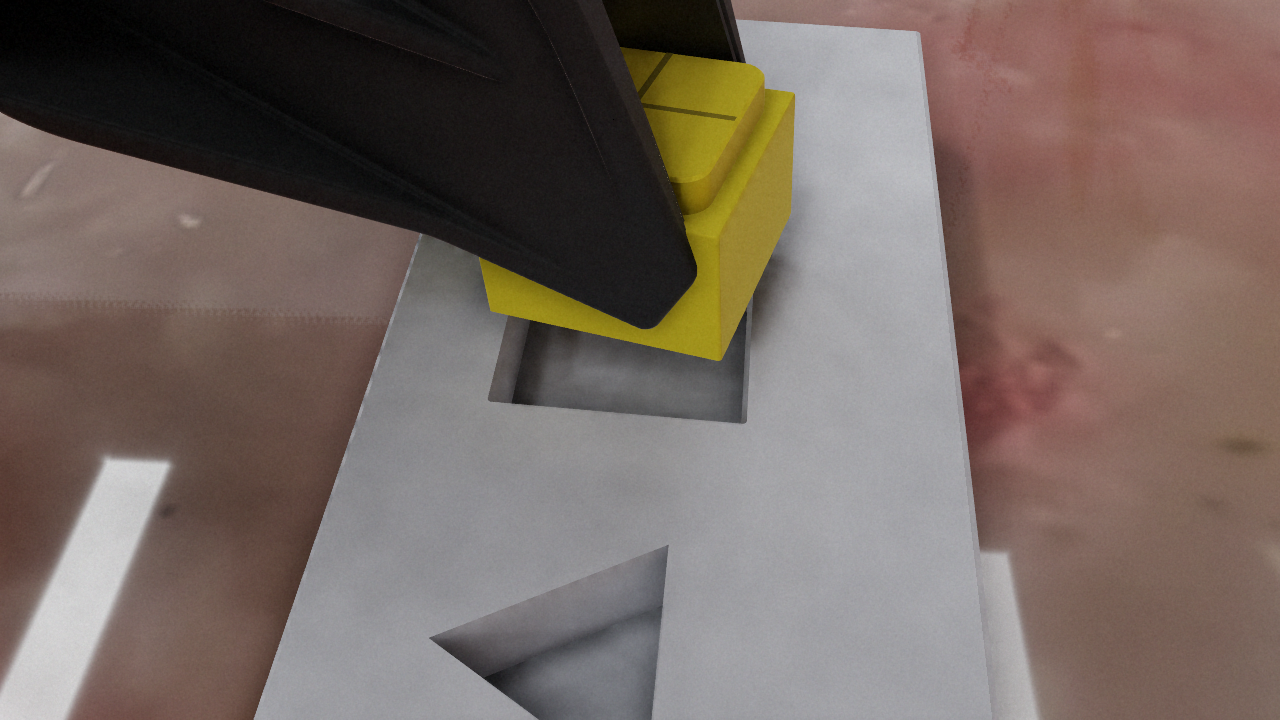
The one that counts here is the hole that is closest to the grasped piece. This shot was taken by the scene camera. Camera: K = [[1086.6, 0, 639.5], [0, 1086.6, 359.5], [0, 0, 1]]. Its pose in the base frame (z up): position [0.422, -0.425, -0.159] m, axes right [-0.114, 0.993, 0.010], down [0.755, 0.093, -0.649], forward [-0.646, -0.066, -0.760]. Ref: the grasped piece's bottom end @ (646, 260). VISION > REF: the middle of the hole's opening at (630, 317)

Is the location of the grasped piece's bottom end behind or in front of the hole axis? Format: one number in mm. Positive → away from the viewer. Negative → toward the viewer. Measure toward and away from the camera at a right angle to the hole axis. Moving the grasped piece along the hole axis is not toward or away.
4

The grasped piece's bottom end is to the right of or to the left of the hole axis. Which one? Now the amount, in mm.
2 mm right

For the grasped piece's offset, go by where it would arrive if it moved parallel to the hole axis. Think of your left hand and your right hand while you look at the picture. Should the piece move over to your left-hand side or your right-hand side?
It should move over to the left-hand side.

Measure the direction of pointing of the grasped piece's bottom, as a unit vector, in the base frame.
[0.09, 0.09, -0.99]

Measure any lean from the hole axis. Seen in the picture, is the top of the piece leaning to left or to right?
left

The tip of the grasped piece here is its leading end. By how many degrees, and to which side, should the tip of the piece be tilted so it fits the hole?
4° to the left

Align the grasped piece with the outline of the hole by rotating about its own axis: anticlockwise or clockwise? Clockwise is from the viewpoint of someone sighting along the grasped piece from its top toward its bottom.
Anticlockwise

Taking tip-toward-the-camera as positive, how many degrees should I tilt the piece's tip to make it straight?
-6 degrees

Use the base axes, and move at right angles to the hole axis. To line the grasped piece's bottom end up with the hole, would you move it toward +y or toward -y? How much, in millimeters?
2 mm -y

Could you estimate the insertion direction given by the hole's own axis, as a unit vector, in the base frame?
[0.00, 0.00, -1.00]

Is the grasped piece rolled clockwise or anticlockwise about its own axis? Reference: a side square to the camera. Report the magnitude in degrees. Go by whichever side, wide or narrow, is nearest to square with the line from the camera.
24° clockwise

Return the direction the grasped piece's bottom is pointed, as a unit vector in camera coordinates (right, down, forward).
[0.07, 0.72, 0.69]

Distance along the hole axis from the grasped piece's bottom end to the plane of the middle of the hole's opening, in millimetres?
7 mm

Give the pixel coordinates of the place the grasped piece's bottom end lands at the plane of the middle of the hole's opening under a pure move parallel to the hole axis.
(645, 293)
